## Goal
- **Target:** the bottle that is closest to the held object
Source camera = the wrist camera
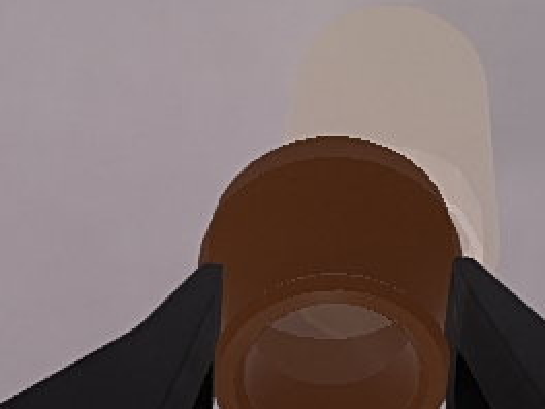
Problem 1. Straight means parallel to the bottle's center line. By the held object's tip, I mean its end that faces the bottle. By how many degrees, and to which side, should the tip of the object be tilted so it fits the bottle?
4° to the right

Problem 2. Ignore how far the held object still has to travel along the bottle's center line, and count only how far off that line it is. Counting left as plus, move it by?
-8.5 mm

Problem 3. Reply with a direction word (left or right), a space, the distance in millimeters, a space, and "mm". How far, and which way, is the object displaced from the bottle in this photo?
left 8.5 mm

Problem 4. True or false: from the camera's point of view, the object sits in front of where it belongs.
True

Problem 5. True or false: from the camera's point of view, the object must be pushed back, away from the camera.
True
